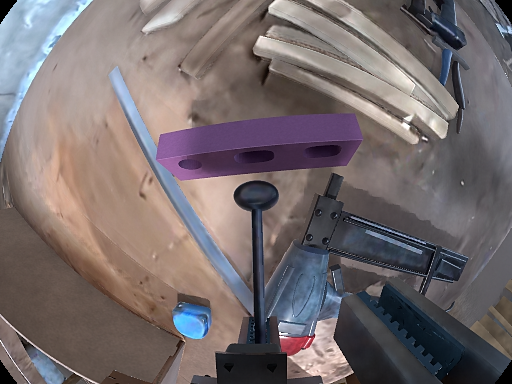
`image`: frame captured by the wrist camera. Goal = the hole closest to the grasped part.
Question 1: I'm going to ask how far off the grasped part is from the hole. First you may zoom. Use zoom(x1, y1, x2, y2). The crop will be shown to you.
zoom(110, 74, 420, 384)
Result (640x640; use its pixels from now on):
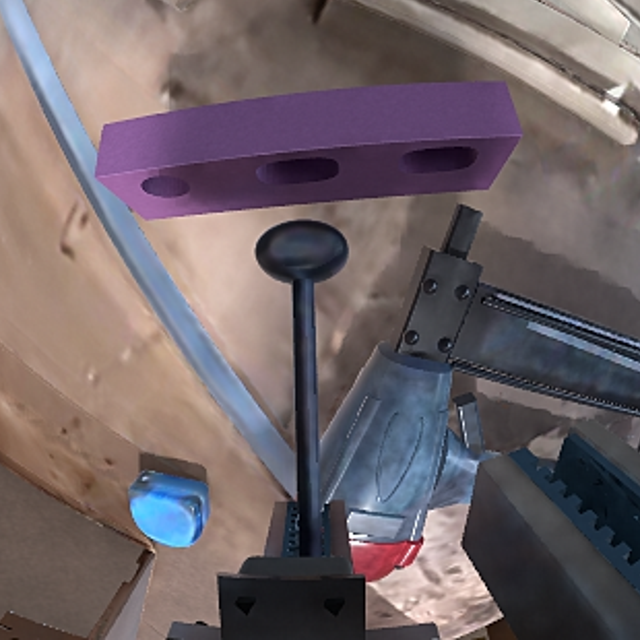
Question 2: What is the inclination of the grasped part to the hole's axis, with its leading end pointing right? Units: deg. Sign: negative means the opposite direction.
+1.5
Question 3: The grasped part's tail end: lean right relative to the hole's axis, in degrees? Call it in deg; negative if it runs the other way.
-1.5
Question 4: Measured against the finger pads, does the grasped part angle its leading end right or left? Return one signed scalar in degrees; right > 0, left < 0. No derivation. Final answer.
0.0
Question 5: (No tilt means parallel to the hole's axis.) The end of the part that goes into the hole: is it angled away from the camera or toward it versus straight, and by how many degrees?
Away from the camera, 3.8°
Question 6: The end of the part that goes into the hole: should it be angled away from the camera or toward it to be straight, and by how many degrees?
Toward the camera, 3.8°
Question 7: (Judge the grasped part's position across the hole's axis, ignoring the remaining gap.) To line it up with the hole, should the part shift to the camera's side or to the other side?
the other side
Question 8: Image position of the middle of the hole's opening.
[298, 171]
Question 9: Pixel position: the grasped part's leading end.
[300, 224]
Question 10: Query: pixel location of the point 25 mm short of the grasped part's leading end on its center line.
[302, 280]
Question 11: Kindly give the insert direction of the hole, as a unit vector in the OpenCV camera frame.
[-0.05, -0.95, 0.31]
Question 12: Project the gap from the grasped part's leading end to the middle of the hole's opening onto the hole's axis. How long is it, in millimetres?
32 mm
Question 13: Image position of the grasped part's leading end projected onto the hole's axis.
[301, 234]
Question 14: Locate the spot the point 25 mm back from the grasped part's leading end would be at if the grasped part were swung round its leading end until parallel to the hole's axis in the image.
[303, 281]
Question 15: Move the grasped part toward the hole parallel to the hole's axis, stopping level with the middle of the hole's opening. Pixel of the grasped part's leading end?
[297, 159]
